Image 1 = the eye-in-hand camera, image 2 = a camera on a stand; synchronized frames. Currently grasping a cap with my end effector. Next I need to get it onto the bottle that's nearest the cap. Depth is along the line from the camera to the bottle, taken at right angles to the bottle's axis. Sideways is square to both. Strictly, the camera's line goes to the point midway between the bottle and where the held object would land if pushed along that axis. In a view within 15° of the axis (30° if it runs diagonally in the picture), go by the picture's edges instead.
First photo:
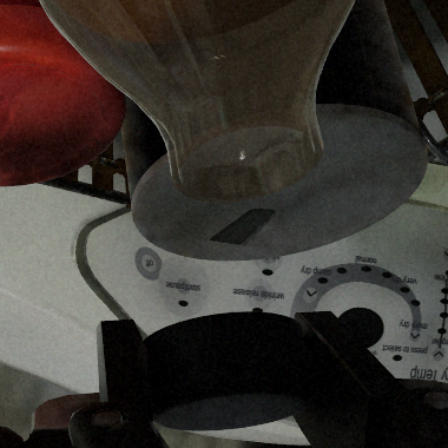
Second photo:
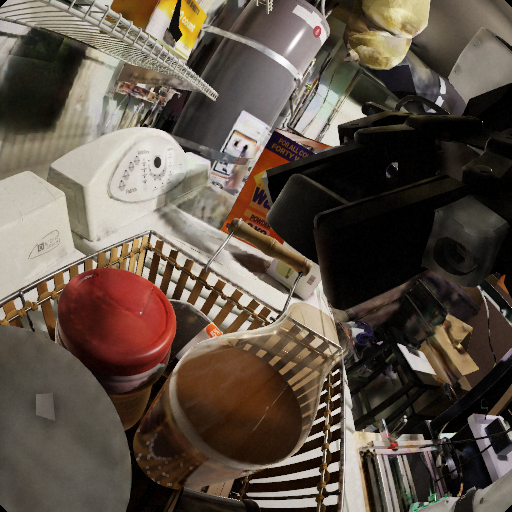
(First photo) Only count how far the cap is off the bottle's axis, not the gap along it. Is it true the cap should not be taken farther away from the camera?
Yes
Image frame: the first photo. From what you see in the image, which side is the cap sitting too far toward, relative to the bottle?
The left
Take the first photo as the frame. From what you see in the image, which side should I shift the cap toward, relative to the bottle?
The right
